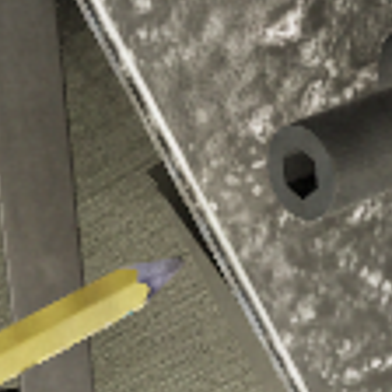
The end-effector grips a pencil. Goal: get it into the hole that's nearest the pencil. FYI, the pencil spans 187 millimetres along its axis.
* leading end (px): [181, 260]
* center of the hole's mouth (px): [299, 173]
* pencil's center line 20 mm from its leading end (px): [84, 312]
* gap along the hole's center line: 25.5 mm
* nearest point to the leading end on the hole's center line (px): [166, 223]
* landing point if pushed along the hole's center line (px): [314, 209]
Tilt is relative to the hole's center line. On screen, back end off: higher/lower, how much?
Lower, 6°
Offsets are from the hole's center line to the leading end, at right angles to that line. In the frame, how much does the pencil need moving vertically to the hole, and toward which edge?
6.5 mm, toward the top edge
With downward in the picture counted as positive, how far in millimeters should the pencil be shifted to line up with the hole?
-6.5 mm
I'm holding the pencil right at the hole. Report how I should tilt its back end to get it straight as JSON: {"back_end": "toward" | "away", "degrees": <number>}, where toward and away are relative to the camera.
{"back_end": "away", "degrees": 6}
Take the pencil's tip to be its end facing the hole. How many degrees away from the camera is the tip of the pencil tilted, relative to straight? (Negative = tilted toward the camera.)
6°
